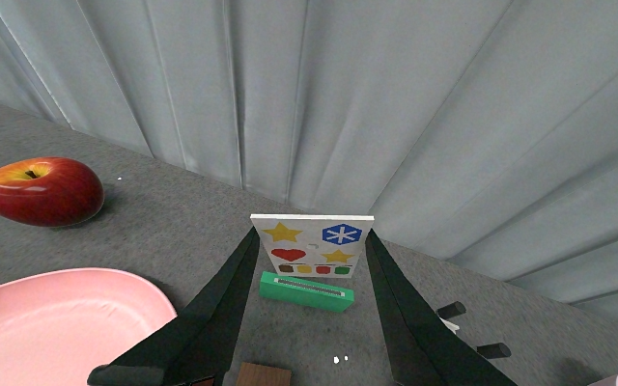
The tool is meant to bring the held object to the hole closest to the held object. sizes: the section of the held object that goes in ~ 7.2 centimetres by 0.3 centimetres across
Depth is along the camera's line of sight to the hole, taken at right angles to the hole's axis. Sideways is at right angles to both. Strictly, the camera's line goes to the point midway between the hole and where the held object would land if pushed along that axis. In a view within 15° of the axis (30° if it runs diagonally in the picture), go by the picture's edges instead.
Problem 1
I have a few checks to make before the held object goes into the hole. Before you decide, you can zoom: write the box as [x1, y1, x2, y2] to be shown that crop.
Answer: [230, 180, 400, 350]
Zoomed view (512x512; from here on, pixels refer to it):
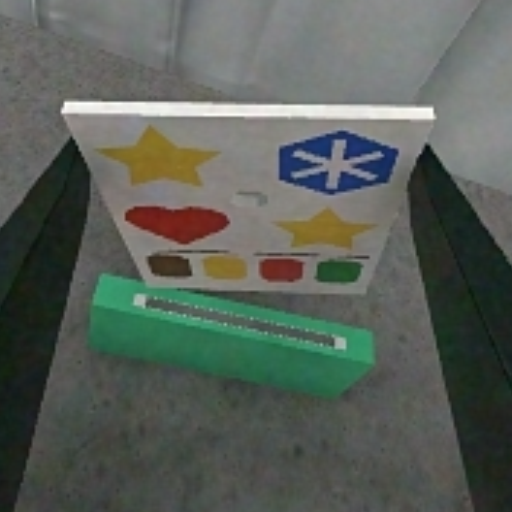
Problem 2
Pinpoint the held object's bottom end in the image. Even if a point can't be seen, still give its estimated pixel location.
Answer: [254, 286]
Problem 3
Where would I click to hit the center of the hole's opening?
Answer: [241, 321]
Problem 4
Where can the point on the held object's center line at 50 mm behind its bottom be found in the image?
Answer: [251, 224]
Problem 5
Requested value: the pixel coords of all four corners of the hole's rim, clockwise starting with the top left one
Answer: [146, 296], [335, 336], [335, 347], [144, 306]
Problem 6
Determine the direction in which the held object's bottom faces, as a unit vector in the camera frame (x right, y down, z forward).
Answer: [0.04, 0.66, 0.75]
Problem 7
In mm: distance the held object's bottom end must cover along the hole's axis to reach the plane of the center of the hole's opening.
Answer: Hard to tell at this size: about 24 to 48 mm. A closer look would help.
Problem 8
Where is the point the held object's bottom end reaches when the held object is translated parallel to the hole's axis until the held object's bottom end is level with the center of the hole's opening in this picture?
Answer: [234, 322]
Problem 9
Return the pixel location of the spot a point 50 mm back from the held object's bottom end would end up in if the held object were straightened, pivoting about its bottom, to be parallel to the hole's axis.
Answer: [296, 211]
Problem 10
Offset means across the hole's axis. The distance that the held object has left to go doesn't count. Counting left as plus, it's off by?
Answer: 2.1 mm
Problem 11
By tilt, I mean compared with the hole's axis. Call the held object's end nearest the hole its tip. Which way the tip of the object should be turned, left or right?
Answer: It should be turned to the left.
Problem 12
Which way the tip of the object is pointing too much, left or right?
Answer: It points too much to the right.
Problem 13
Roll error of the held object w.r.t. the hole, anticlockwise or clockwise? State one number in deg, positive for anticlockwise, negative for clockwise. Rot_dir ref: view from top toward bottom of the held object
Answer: 5
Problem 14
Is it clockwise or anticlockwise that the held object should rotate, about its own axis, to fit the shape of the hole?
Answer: clockwise
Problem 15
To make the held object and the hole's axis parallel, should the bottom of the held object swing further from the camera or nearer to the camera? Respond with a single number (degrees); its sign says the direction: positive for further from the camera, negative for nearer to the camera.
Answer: -12
